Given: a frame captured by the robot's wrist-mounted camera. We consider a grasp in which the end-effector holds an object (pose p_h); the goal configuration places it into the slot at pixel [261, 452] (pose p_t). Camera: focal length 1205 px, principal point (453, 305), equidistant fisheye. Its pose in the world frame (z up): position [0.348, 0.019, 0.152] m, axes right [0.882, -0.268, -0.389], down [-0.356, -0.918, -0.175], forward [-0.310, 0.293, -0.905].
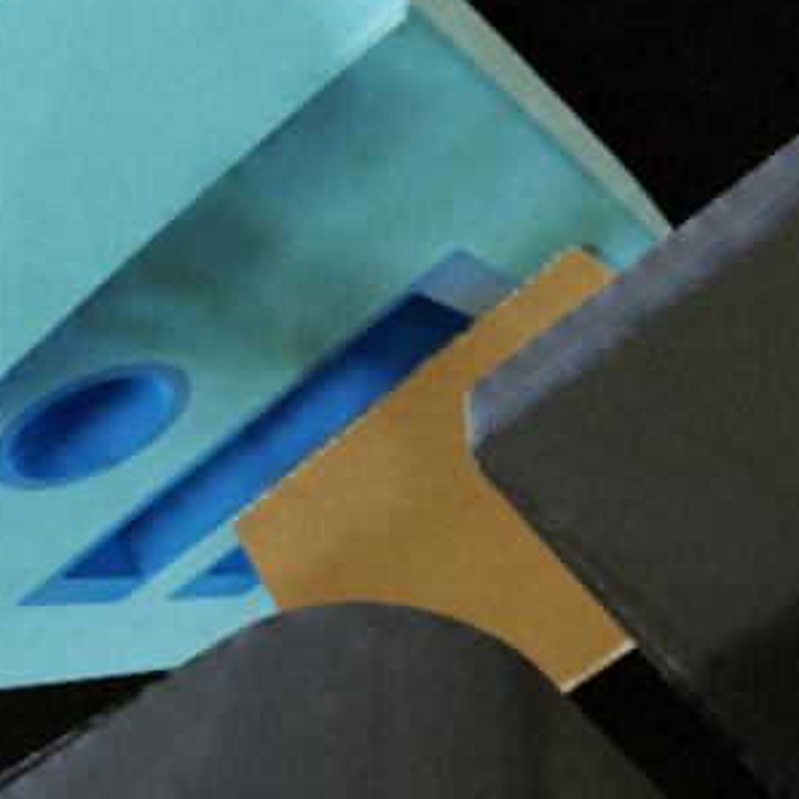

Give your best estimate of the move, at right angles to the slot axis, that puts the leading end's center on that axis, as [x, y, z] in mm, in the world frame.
[-14.5, -4.3, 8.3]
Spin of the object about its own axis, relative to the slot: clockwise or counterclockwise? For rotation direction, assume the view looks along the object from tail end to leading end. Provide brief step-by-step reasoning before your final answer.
Across its leading end, its midline runs from (258, 523) to (593, 254)
Matched to the slot, that would run from (255, 523) to (595, 256)
So it's rolled about 2° counterclockwise
Final answer: counterclockwise
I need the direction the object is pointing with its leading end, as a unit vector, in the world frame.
[-0.29, 0.96, 0.00]
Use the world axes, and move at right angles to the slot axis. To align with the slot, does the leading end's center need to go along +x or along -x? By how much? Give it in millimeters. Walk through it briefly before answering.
Move right ≈ -17.1 mm, along [0.89, 0.27, -0.36]
Move to the far side ≈ -2.2 mm, along [-0.35, -0.10, -0.93]
x: -17.1 × 0.89 + -2.2 × -0.35 = -14.4 mm
Final answer: 14.4 mm -x
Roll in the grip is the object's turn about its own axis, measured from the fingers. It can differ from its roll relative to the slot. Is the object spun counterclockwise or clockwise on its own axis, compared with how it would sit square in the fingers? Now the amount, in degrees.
2° counterclockwise
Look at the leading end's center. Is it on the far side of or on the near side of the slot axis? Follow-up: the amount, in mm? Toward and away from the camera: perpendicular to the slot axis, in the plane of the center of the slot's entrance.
2.2 mm to the far side
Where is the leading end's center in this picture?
(417, 396)
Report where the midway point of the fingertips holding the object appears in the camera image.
(478, 543)
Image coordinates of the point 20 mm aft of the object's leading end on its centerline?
(517, 554)
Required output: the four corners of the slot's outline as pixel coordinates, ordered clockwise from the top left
(57, 579), (415, 291), (477, 318), (143, 577)
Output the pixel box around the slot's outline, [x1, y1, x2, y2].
[57, 291, 477, 579]
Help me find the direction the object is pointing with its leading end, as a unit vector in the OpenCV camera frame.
[-0.52, -0.77, 0.37]
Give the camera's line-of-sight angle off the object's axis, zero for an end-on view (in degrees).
71
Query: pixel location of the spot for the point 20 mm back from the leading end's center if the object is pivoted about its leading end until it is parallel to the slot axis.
(516, 555)
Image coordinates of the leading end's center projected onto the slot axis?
(272, 473)
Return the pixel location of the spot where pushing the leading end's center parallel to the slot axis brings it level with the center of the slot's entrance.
(405, 377)
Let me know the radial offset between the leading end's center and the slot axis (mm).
17.2
